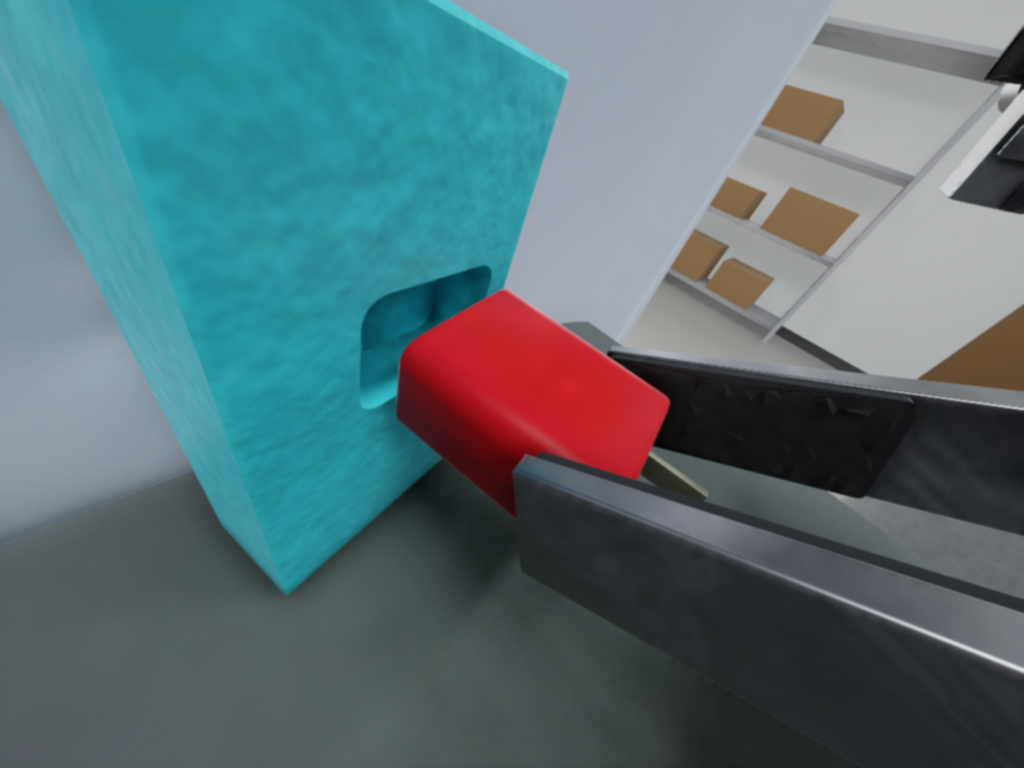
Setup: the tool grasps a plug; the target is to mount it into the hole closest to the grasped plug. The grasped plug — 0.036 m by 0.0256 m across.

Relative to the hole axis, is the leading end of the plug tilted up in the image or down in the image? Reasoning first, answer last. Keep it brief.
Leading end at (452,349)
30 mm back along its center line: (555,427)
If it were straight, that would be at (558,422)
The difference has a component of 5.8 px down in the image
At about 4.65 px/mm, that's 5.8 / 4.65 = 1.2 mm
Its back end leans asin(1.2 / 30) = 2° that way, so its leading end points up in the image
=> up
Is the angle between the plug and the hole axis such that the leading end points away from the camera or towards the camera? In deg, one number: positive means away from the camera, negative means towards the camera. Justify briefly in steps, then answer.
If it were straight, the plug would be seen about 64° from end-on
It's seen about 67° from end-on
Its back end leans 67 - 64 = 3° away from the camera, so its leading end points towards the camera
=> -3
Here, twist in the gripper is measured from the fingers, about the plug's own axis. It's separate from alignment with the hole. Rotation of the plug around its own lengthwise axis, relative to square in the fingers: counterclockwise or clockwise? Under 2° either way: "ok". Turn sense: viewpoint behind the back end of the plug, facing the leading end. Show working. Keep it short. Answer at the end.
Across its leading end, its midline runs from (392,389) to (496,320)
Square in the fingers, that would run from (393,382) to (493,326)
So it's rolled about 7° counterclockwise
=> counterclockwise
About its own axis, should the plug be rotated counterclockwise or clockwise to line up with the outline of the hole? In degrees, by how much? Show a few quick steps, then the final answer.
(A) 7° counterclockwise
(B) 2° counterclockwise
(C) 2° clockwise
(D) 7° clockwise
Across its leading end, its midline runs from (392,389) to (496,320)
Matched to the hole, that would run from (393,382) to (494,326)
So it's rolled about 7° counterclockwise
=> D
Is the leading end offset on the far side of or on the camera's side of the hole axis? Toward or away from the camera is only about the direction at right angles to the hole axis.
far side
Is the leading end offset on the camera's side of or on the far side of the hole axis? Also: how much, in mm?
far side, 4.4 mm
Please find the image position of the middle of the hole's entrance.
(432,334)
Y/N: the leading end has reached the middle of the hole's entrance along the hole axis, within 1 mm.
no
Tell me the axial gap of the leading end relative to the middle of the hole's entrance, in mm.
4.1 mm
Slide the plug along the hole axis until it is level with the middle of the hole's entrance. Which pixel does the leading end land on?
(439,340)
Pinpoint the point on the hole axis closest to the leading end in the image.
(445,343)
